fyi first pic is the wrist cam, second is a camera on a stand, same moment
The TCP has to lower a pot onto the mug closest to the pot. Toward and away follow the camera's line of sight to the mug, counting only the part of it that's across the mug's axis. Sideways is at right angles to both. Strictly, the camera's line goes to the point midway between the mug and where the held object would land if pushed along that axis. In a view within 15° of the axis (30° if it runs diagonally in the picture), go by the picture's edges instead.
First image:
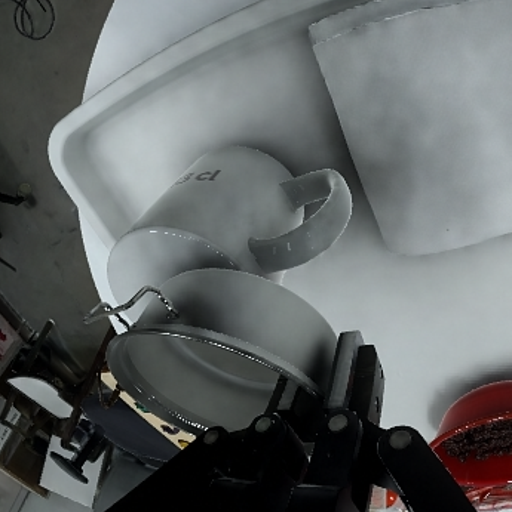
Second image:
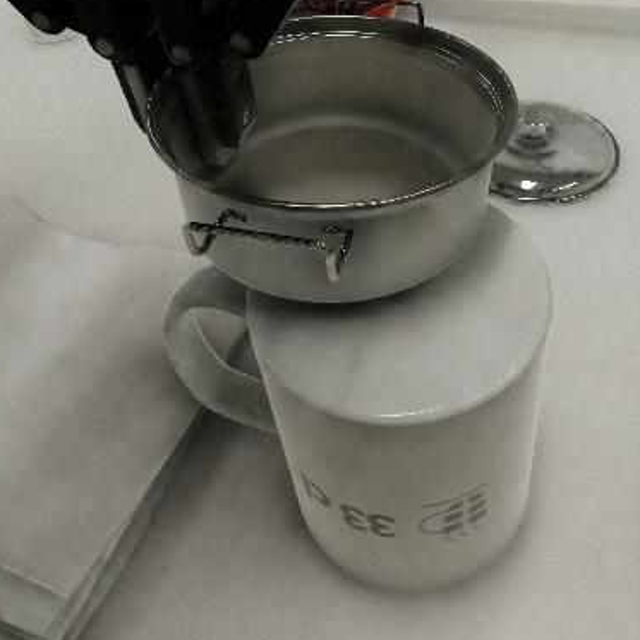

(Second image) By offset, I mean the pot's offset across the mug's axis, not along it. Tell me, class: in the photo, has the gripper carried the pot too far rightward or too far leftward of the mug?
It has carried it too far leftward.
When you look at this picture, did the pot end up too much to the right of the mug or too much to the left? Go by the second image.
left
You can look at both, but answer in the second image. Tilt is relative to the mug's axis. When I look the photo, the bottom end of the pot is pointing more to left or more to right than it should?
left
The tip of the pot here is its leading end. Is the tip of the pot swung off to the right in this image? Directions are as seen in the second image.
No.
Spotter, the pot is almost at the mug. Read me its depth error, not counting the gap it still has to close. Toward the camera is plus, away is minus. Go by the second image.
-30.8 mm
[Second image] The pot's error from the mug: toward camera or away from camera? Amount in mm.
Away from camera, 30.8 mm.
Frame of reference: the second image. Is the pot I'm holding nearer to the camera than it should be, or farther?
It's farther than it should be.
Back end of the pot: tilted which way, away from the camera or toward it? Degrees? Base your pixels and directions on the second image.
Away from the camera, 2°
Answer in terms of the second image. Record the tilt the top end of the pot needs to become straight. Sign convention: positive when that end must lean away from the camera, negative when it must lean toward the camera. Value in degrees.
-2°
